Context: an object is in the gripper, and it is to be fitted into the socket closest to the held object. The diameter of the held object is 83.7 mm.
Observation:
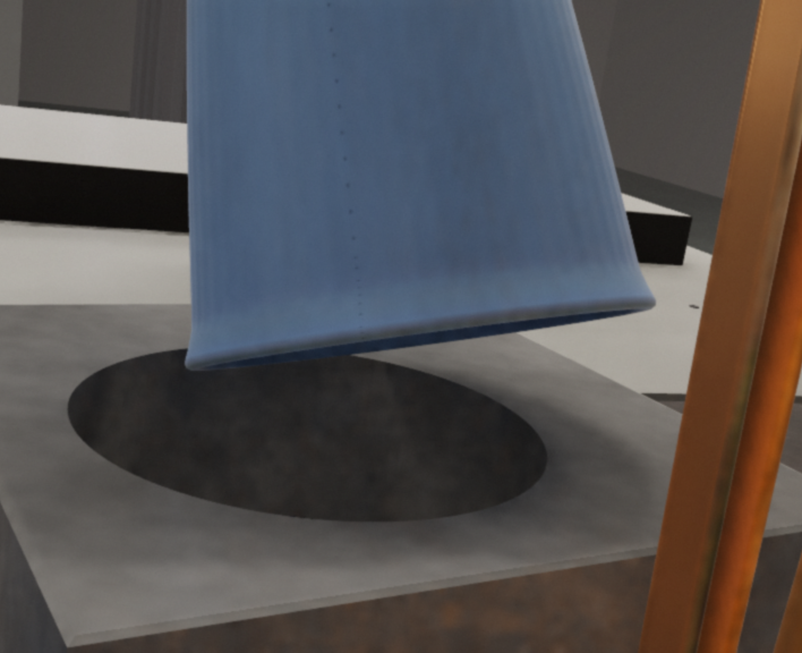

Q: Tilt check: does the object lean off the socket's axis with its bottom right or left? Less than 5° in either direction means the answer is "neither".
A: right

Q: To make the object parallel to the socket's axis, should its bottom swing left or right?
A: left

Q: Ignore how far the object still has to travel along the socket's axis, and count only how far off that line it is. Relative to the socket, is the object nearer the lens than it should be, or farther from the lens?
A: Farther

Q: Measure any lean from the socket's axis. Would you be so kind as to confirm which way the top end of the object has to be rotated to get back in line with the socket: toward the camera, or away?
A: Toward

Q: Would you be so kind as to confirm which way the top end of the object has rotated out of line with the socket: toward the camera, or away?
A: Away
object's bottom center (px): [419, 340]
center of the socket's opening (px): [312, 416]
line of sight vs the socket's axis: 70°
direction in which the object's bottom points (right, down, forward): [0.13, 0.99, -0.04]
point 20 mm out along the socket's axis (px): [325, 310]
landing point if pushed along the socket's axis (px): [407, 425]
